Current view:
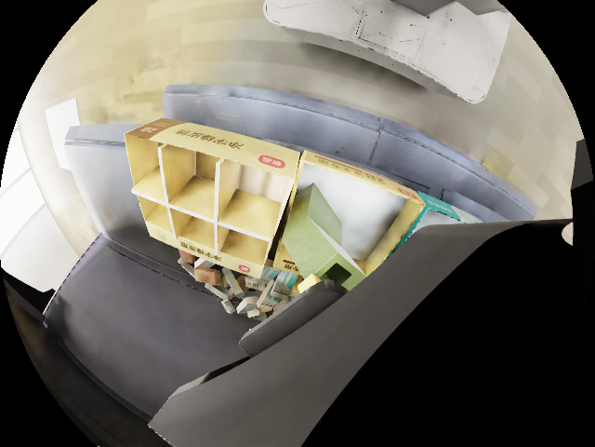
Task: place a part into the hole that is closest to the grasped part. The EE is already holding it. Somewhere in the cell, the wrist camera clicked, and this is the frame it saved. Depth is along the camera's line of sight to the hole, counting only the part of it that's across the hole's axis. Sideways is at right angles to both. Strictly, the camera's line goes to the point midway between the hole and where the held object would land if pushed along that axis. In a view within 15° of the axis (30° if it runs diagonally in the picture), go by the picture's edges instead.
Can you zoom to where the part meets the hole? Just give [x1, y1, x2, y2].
[230, 220, 370, 360]
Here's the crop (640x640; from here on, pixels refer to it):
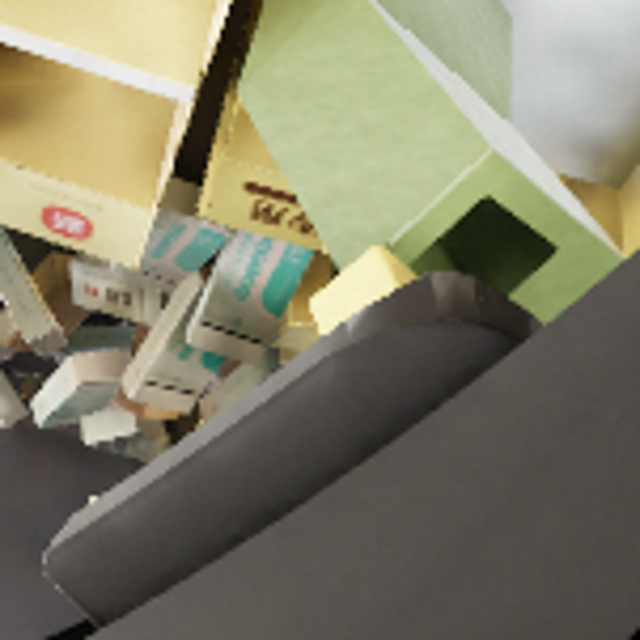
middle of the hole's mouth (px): [487, 258]
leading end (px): [392, 311]
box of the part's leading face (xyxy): [304, 238, 472, 373]
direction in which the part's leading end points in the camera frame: [-0.25, -0.37, 0.89]
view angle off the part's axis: 44.6°
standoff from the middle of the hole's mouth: 3 mm
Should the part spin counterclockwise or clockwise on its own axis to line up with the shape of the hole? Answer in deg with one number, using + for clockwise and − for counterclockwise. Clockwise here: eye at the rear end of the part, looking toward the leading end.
-3.3
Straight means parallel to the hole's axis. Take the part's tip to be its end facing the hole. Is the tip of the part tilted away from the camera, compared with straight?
Yes
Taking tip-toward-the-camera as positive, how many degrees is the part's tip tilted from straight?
-14.9 degrees
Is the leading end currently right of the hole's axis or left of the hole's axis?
left
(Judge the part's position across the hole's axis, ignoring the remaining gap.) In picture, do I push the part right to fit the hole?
Yes
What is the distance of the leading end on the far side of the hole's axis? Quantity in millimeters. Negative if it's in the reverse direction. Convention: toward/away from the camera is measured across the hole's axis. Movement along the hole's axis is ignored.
-8
